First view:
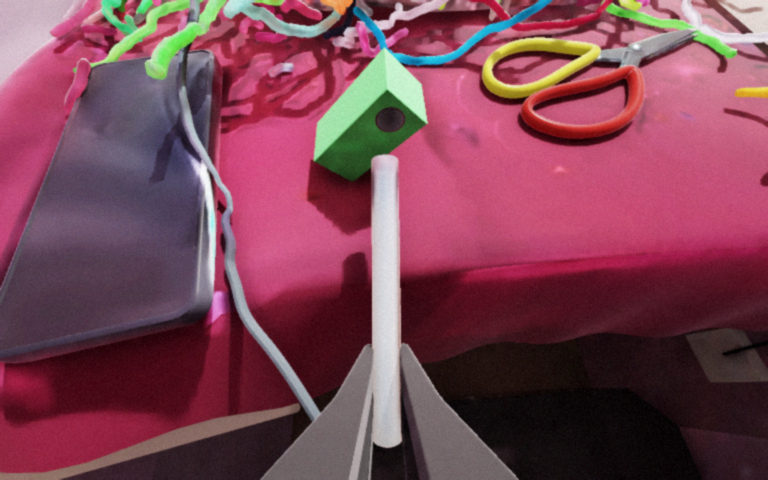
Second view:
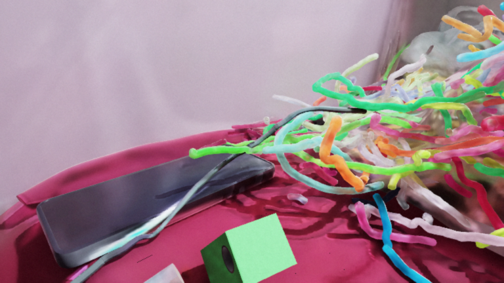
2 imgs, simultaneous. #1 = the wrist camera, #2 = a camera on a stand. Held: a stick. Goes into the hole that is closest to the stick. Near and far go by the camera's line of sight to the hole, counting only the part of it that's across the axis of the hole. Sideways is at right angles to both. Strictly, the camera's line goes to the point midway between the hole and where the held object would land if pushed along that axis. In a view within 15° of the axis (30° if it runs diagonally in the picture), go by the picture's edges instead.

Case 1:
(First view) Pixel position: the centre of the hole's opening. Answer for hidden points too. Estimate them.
(390, 120)
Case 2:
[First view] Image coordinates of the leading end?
(384, 160)
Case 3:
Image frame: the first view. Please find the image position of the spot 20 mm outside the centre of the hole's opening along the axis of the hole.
(392, 157)
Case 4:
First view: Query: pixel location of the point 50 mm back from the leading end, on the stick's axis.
(386, 295)
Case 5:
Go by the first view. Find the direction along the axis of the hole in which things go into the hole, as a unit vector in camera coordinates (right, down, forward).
[-0.04, -0.89, 0.46]
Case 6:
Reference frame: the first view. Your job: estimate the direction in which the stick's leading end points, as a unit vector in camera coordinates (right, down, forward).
[-0.01, -0.99, 0.12]
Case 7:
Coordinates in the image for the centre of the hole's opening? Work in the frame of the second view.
(227, 259)
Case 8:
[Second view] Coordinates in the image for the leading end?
(178, 273)
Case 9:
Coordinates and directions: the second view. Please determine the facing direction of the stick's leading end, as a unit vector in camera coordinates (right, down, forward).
[0.82, -0.50, 0.29]
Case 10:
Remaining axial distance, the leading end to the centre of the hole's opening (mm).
21.3 mm
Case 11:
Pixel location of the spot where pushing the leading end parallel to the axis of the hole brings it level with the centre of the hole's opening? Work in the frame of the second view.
(224, 255)
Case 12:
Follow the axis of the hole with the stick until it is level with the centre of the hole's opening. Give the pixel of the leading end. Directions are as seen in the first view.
(382, 120)
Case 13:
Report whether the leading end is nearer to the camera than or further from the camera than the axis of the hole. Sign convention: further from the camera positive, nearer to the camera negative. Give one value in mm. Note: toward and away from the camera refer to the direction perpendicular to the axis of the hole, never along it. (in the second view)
2.3
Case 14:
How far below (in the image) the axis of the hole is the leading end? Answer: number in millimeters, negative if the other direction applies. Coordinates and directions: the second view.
-2.1
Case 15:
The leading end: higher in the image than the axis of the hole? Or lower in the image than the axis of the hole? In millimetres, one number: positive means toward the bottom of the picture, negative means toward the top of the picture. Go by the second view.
-2.1
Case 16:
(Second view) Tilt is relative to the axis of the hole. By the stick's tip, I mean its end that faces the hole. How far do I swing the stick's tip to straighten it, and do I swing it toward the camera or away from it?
16.1°, away from the camera
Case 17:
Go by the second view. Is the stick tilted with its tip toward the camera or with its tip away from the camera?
It's tilted 16.1° with its tip toward the camera.
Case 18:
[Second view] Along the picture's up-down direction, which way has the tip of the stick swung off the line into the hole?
Upward
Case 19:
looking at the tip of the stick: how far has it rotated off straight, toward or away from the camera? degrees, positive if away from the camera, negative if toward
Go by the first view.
-20.5°
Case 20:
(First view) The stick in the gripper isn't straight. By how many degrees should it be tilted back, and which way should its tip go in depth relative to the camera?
20.5°, tip away from the camera
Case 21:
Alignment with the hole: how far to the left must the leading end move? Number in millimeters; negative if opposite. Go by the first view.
-3.1
